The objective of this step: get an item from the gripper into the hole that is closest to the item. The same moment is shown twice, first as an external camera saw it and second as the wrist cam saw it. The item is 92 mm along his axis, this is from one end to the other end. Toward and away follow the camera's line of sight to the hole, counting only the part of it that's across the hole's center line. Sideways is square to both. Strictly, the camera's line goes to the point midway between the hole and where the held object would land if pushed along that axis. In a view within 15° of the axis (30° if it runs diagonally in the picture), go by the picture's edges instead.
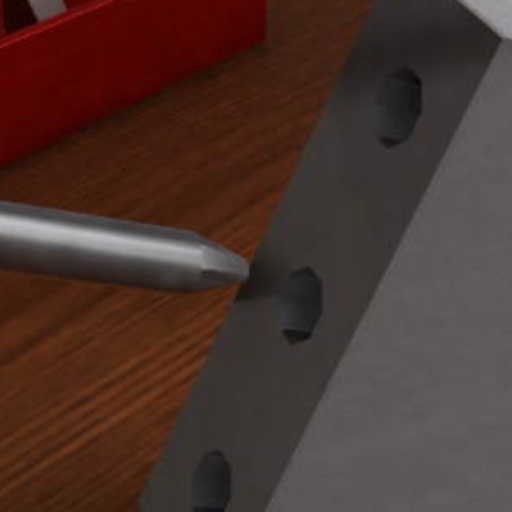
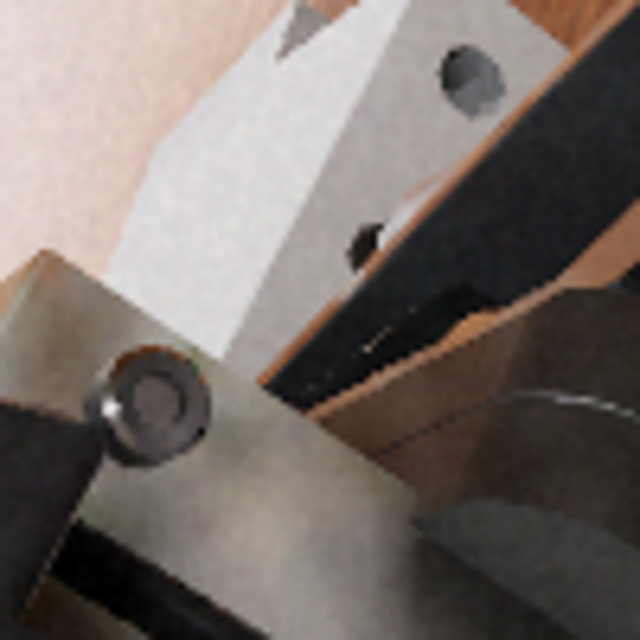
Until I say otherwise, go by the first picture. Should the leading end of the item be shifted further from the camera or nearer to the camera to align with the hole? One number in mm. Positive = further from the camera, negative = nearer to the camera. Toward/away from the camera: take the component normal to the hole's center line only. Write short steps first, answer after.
The first picture: leading end at [244, 271], hole at [300, 305]
The second picture: leading end at [386, 245], hole at [384, 262]
Let g be the gap along the axis, d the offset away from the first picture's camera, and s the offset downward in the first picture
s ≈ -2.7 mm
In the first picture it looks 6.6 mm out along the axis: 0.83 g + 0.56 d = 6.6
In the second picture it looks -1.5 mm across the axis (down is positive): 0.53 d - 0.85 s = -1.5
Solving: g = 12.8 mm, d = -7.2 mm
Answer: 7.2

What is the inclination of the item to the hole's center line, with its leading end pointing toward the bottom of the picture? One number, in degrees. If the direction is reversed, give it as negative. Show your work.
Leading end at [244, 271]
20 mm back along its center line: [79, 248]
If it were straight, that would be at [80, 243]
The difference has a component of 5.1 px toward the bottom of the picture
At about 9.73 px/mm, that's 5.1 / 9.73 = 0.5 mm
Its tail end leans asin(0.5 / 20) = 1° that way, so its leading end points toward the top of the picture
Answer: -1
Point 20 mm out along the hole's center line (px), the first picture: [151, 281]
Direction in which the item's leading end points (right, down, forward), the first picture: [0.76, 0.13, 0.64]
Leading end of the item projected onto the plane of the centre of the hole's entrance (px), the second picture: [327, 278]
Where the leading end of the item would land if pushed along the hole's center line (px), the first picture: [338, 288]
